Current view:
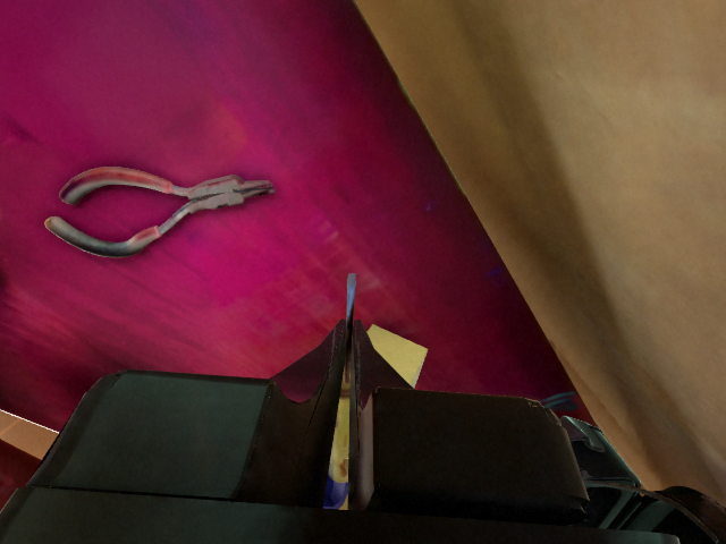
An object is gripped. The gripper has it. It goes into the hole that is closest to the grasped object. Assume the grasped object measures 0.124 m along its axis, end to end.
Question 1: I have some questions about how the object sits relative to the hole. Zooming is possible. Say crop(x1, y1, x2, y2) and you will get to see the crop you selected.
crop(270, 344, 470, 544)
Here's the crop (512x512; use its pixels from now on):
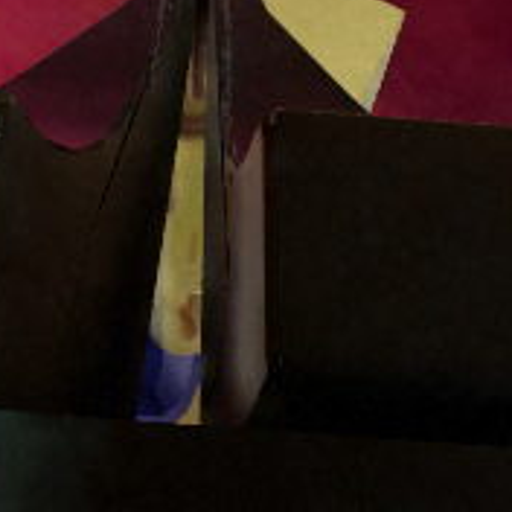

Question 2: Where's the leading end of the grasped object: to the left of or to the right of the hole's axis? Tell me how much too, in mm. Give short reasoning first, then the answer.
Leading end at [184, 318], hole at [137, 354]
Gap along the axis ≈ 1.7 mm
Pushed straight in, it lands at [183, 322]
Its miss has a component of 39.8 px right
Scale that way ≈ 4.69 px/mm
Offset = 39.8 / 4.69 = 8.5 mm
=> Right, 8.5 mm

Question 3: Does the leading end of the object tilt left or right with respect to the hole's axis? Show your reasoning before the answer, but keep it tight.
Leading end at [184, 318]
50 mm back along its center line: [192, 158]
If it were straight, that would be at [216, 175]
The difference has a component of 26.5 px left
At about 5.33 px/mm, that's 26.5 / 5.33 = 5.0 mm
Its back end leans asin(5.0 / 50) = 6° that way, so its leading end points right
=> Right

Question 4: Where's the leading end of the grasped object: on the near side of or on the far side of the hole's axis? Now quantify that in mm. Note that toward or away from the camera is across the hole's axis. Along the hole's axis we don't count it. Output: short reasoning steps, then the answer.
Leading end at [184, 318], hole at [137, 354]
Gap along the axis ≈ 1.7 mm
Pushed straight in, it lands at [183, 322]
Its miss has a component of 40.7 px to the far side
Scale that way ≈ 4.86 px/mm
Offset = 40.7 / 4.86 = 8.4 mm
=> Far side, 8.4 mm

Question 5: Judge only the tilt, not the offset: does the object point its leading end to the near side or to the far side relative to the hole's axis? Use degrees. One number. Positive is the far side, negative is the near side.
-3

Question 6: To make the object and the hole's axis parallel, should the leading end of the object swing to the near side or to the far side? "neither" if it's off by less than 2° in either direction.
Far side

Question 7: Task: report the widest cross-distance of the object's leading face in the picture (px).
80 px

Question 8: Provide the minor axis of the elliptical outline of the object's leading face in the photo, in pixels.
76 px

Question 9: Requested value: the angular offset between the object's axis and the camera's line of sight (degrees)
32°

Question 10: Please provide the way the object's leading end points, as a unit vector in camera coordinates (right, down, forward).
[-0.06, 0.88, 0.48]

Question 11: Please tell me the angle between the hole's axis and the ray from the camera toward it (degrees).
26°

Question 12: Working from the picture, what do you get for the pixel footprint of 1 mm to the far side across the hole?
5.0

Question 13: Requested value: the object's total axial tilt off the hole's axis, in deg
7°
